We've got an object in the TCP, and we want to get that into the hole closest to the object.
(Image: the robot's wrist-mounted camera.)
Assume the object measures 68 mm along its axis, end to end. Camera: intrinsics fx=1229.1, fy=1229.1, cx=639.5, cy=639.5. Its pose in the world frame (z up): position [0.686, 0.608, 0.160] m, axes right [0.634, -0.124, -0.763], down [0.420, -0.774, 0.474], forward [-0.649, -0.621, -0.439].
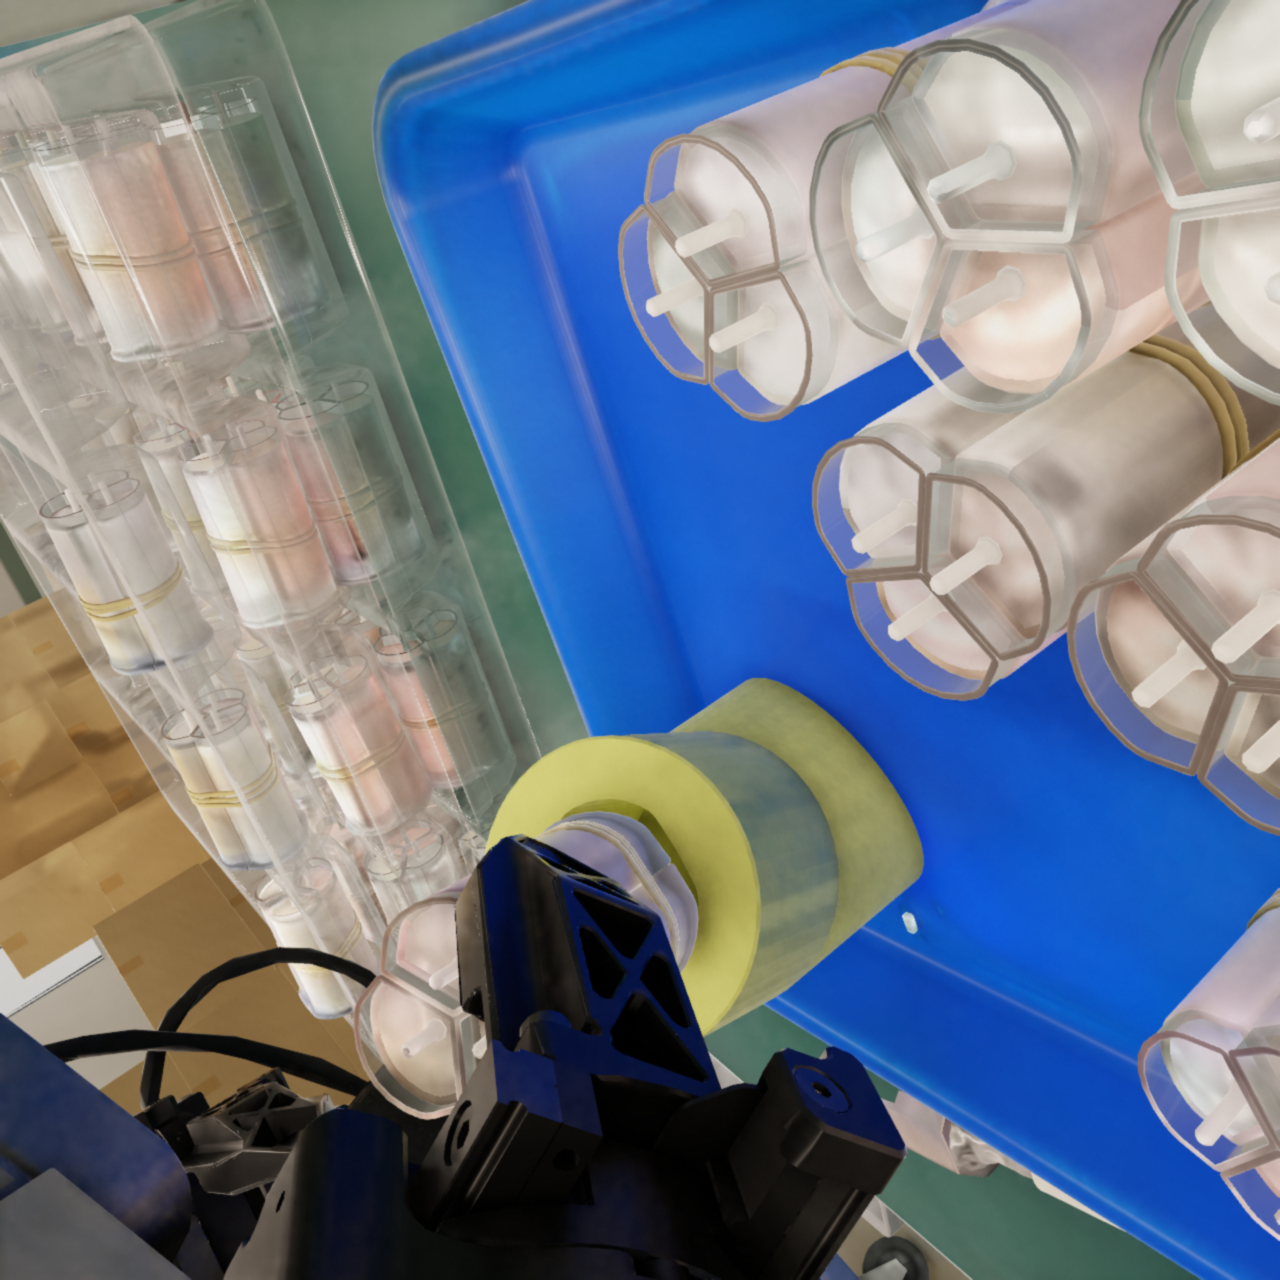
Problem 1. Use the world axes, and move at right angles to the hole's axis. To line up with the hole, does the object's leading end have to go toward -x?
Yes
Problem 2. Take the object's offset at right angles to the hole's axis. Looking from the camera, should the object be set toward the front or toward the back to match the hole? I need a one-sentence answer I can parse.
It should be set toward the back.
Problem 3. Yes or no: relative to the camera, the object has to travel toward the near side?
No
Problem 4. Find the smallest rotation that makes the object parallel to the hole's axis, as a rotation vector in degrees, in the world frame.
[0, -8, 7]
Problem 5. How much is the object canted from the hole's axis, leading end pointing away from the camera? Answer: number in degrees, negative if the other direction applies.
+8.0
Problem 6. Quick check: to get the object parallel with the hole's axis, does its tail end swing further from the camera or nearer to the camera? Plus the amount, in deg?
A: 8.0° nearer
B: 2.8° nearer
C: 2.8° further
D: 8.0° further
D
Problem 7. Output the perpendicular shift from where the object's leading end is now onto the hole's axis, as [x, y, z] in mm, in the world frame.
[-3.8, -0.2, 1.4]
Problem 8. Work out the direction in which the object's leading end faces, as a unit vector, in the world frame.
[-0.43, -0.60, -0.68]
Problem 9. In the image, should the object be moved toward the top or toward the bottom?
Top
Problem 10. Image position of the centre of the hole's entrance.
(611, 896)
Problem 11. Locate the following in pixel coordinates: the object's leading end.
(603, 909)
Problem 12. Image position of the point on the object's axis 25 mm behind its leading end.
(554, 944)
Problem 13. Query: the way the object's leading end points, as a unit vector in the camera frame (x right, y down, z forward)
[0.31, -0.04, 0.95]
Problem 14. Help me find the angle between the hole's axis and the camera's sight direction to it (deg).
30.9
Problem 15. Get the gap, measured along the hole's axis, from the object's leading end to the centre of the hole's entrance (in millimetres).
10.0
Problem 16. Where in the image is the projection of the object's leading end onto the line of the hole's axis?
(586, 903)
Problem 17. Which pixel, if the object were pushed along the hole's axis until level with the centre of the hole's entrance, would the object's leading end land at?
(628, 902)
